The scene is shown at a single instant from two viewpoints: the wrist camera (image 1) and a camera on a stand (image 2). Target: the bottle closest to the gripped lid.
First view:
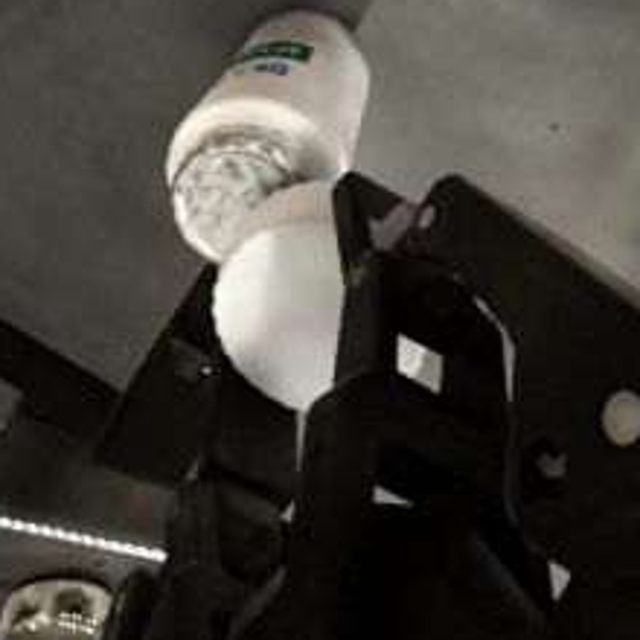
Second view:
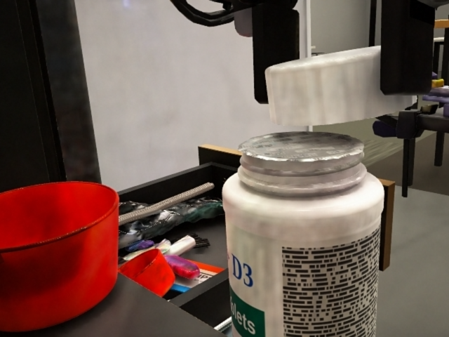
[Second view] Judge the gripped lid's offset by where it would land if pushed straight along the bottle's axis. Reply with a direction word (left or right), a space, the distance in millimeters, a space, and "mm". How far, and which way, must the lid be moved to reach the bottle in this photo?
left 13.5 mm

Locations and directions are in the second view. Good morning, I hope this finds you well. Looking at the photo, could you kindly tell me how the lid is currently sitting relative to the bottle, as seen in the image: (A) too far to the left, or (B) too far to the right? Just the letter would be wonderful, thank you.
B

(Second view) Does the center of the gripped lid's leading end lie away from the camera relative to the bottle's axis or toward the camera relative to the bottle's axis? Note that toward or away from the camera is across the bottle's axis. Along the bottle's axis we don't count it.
Away

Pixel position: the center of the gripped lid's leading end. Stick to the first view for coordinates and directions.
(328, 275)

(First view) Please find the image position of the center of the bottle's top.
(241, 210)

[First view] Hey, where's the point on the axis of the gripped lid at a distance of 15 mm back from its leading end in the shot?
(319, 310)

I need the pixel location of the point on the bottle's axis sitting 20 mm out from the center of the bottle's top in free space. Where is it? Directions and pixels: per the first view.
(219, 256)

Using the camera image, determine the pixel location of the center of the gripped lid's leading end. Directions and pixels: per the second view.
(340, 109)

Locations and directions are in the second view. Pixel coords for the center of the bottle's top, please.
(300, 142)

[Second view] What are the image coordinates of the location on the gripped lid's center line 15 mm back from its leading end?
(336, 68)

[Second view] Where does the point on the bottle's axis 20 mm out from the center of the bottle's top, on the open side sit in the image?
(299, 80)

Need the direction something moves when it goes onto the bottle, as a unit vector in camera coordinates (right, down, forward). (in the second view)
[0.06, 0.95, 0.29]

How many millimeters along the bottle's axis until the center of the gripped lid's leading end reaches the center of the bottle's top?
6.4 mm

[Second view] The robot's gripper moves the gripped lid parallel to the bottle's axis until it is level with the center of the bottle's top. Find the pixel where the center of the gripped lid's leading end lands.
(340, 126)

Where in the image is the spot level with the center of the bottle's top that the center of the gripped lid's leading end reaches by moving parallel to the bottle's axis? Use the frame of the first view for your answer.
(331, 259)

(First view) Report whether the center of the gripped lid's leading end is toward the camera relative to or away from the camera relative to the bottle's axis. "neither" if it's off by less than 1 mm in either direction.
Away

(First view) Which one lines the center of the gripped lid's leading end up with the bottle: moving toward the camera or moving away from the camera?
Toward
